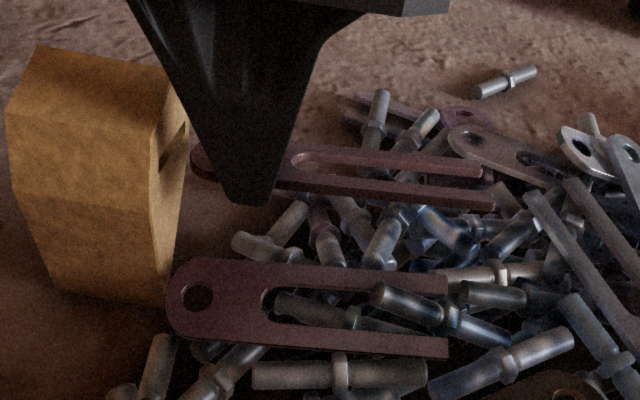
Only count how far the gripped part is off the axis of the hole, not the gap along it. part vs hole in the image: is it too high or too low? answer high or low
low
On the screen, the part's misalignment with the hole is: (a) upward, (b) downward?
(b) downward
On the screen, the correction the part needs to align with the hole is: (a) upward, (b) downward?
(a) upward
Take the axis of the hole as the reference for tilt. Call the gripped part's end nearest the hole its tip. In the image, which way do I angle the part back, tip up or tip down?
Tip up
